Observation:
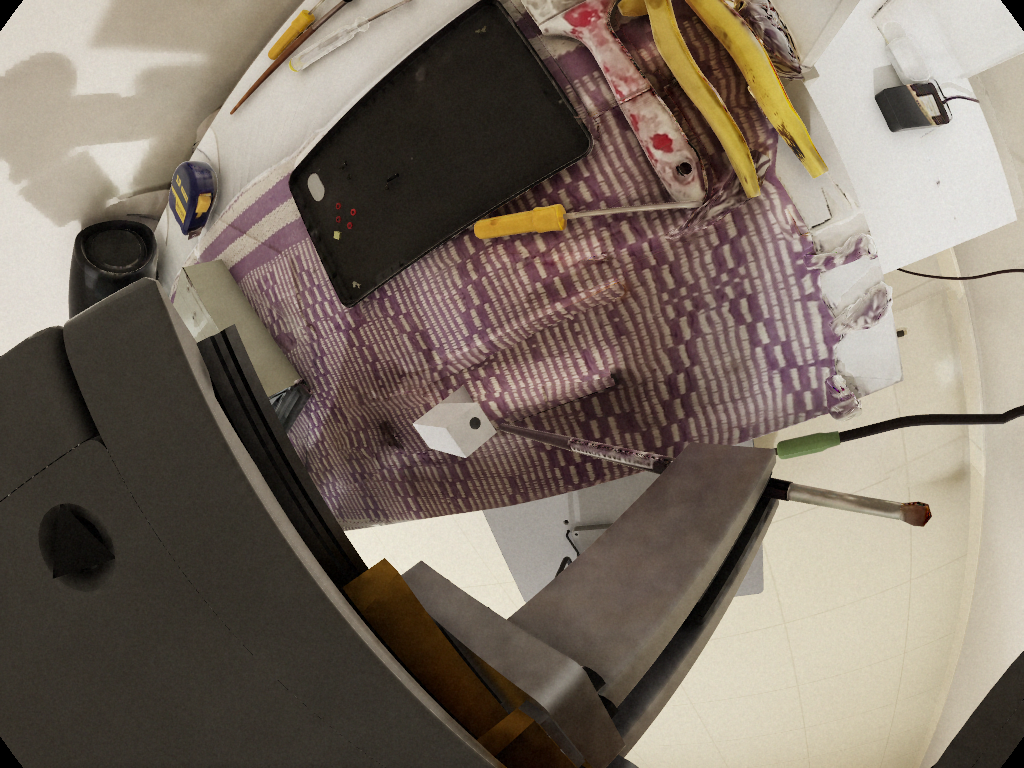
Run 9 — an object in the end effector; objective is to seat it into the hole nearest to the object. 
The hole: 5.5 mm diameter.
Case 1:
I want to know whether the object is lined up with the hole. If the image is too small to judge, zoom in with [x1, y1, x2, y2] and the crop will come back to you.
[450, 390, 550, 490]
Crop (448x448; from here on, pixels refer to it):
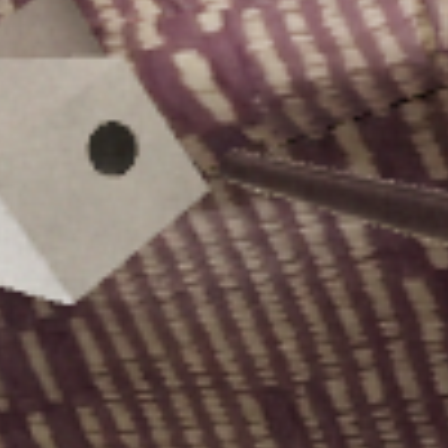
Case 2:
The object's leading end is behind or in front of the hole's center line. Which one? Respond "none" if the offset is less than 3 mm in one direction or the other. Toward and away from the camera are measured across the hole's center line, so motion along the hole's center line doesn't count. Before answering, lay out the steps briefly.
Leading end at [226, 164], hole at [112, 149]
Gap along the axis ≈ 10.8 mm
Pushed straight in, it lands at [181, 160]
Its miss has a component of 69.5 px away from the viewer
Scale that way ≈ 8.28 px/mm
Offset = 69.5 / 8.28 = 8.4 mm
Final answer: Behind
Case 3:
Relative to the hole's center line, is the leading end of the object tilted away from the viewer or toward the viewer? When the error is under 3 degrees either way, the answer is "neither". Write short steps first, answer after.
If it were straight, the object would be seen about 27° from end-on
It's seen about 32° from end-on
Its rear end leans 32 - 27 = 5° away from the viewer, so its leading end points toward the viewer
Final answer: Toward
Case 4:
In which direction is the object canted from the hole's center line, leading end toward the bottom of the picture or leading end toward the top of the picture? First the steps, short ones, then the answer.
Leading end at [226, 164]
30 mm back along its center line: [392, 205]
If it were straight, that would be at [376, 176]
The difference has a component of 28.3 px toward the bottom of the picture
At about 10.85 px/mm, that's 28.3 / 10.85 = 2.6 mm
Its rear end leans asin(2.6 / 30) = 5° that way, so its leading end points toward the top of the picture
Final answer: Up
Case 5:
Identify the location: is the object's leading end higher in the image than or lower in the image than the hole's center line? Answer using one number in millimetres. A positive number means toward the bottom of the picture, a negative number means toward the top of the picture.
0.7
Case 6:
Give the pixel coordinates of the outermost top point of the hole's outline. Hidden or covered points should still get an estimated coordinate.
[114, 123]
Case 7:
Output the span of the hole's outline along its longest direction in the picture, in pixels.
51 px
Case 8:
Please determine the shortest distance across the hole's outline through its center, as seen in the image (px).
46 px
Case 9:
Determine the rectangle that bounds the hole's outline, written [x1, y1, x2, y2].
[89, 123, 136, 174]
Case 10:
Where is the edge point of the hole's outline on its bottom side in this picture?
[110, 174]
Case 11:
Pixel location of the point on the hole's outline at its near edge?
[89, 147]
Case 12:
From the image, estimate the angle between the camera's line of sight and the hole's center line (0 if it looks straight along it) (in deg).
24 degrees
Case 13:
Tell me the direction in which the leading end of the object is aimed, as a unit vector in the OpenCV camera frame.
[-0.53, -0.04, 0.85]
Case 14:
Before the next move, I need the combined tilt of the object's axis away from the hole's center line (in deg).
6 degrees
